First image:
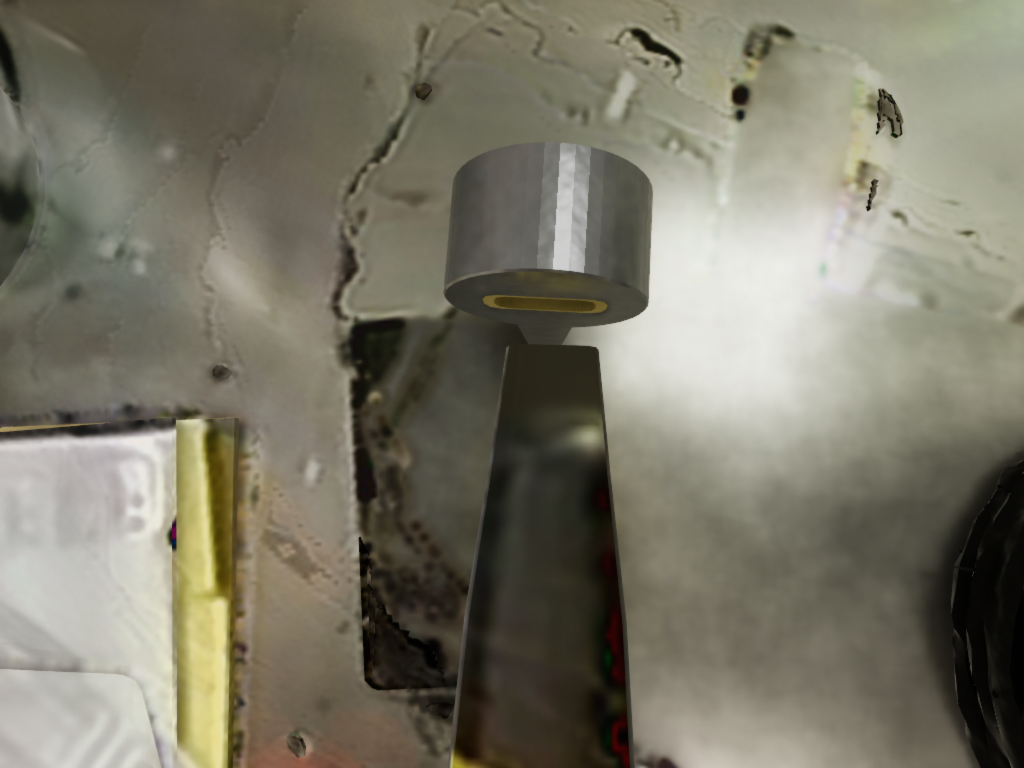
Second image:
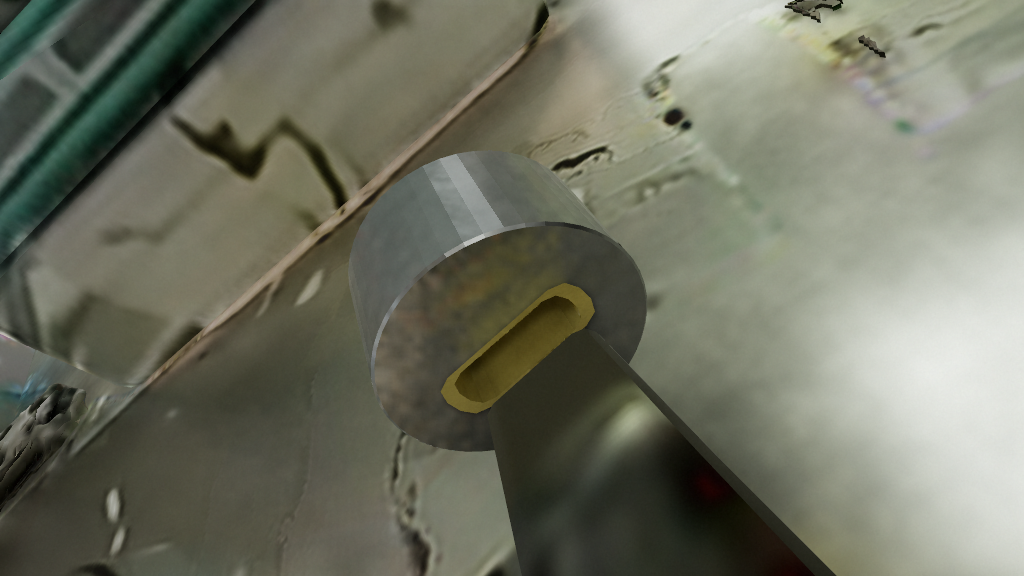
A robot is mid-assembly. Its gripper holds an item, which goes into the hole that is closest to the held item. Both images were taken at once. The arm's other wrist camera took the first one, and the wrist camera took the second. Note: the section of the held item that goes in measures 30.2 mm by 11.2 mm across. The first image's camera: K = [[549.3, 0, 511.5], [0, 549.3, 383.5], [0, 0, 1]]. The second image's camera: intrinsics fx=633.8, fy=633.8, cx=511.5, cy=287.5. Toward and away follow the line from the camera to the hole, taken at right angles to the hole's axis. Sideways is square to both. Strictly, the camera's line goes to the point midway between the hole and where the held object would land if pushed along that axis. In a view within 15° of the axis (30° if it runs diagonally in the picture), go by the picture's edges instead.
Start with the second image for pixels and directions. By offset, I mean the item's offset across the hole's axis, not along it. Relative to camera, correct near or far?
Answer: Far

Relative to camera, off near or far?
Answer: Near

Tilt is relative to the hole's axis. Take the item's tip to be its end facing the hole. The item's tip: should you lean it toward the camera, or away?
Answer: toward

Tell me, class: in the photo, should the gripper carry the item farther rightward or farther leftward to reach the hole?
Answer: It should carry it farther leftward.

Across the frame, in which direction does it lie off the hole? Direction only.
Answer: right
